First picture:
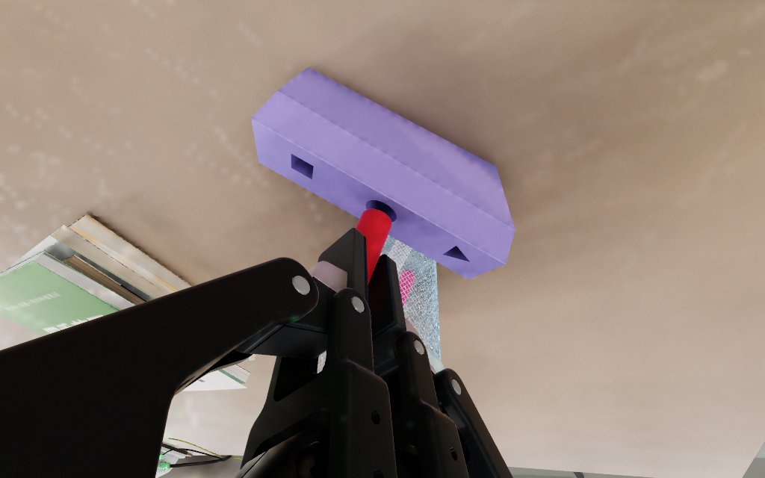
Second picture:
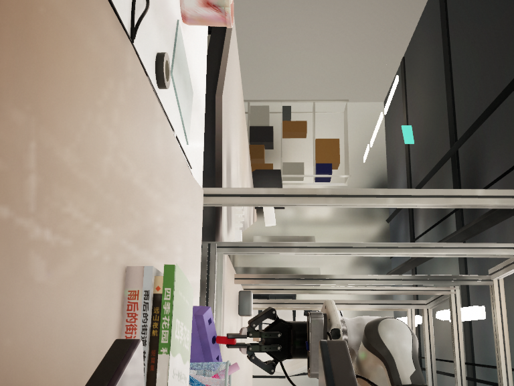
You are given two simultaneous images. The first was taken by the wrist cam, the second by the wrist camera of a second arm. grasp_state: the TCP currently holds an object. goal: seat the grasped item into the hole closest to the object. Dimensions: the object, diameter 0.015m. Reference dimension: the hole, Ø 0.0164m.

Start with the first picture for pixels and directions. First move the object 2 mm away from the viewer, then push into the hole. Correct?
No. Swing the object's tail end 3.3° to the left and 6.6° away from the viewer, pivoting on its leading end. Then make that move, and push it straight in.
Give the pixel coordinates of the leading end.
(377, 218)
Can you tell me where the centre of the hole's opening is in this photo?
(381, 211)
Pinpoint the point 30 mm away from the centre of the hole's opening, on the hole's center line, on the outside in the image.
(353, 263)
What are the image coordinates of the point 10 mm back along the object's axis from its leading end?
(370, 234)
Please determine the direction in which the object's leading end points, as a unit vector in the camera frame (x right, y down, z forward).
[0.32, -0.78, 0.53]
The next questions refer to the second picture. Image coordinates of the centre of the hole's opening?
(213, 340)
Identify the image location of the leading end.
(216, 339)
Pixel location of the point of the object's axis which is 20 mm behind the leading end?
(226, 340)
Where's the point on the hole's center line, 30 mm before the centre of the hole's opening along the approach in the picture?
(227, 341)
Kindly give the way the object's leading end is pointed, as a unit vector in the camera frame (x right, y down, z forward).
[-0.95, 0.00, 0.32]
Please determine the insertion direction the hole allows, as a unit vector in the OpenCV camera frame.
[-0.90, 0.00, 0.44]
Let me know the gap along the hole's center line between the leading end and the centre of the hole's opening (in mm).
6 mm
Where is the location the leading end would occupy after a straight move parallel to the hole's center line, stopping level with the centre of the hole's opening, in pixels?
(214, 339)
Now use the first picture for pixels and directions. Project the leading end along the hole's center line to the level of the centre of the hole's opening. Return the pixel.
(382, 209)
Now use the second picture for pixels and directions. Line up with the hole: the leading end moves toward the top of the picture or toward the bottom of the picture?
down
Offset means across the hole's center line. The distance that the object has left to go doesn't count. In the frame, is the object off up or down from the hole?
up
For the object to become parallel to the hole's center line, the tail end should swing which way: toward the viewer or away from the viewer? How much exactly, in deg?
toward, 7.3°
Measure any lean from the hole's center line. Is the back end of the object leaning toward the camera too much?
No
